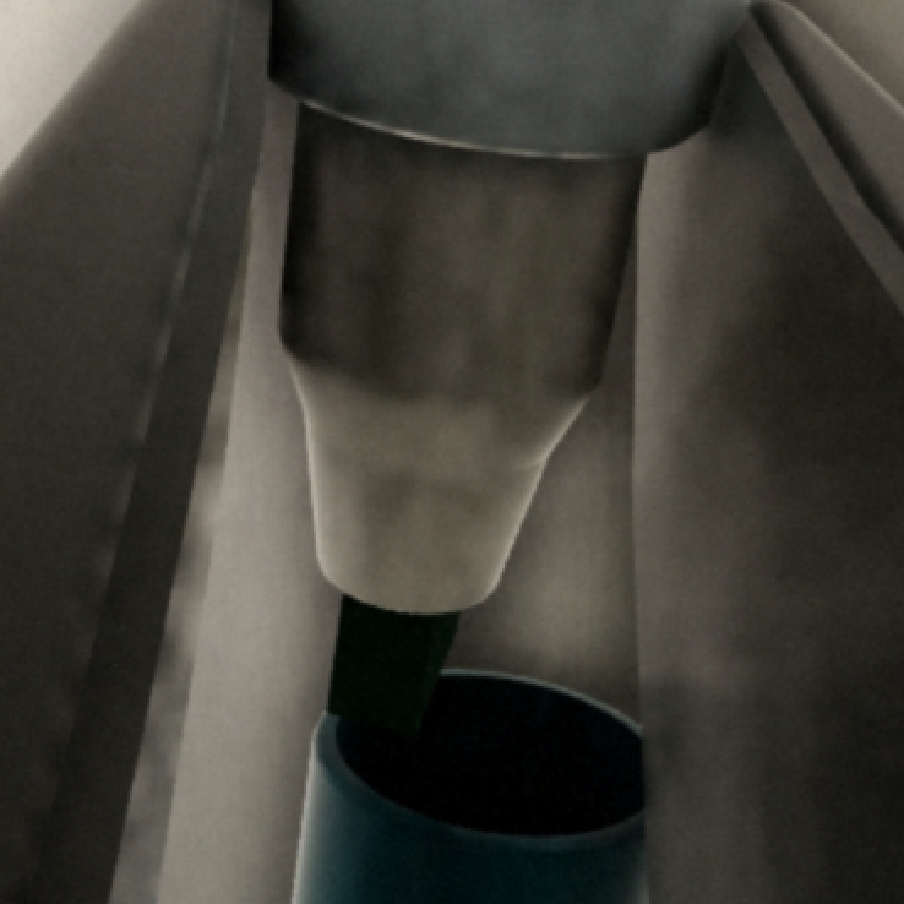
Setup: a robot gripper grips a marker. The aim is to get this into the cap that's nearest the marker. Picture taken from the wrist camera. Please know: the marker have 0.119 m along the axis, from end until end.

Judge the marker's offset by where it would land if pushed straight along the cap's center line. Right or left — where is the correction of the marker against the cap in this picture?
Right

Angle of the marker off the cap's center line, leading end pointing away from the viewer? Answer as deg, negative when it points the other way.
3

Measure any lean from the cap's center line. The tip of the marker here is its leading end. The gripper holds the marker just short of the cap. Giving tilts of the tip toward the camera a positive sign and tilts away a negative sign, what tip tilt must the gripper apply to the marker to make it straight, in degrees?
+3°

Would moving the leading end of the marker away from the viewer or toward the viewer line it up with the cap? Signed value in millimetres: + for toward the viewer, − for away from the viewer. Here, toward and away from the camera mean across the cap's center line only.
-2.0

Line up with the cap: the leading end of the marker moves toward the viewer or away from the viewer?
away

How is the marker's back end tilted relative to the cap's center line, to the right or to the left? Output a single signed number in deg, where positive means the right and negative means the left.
0

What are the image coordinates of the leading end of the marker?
(382, 706)

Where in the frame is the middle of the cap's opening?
(497, 750)

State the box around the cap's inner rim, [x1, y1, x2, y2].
[335, 675, 659, 836]

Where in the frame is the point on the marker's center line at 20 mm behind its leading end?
(460, 186)

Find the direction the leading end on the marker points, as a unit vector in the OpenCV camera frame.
[-0.15, 0.91, 0.39]

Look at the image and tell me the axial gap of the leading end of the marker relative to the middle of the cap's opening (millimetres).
2.1 mm

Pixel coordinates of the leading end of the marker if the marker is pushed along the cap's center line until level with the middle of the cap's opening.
(375, 756)

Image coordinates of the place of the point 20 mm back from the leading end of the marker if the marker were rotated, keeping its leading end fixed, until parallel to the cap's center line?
(458, 179)
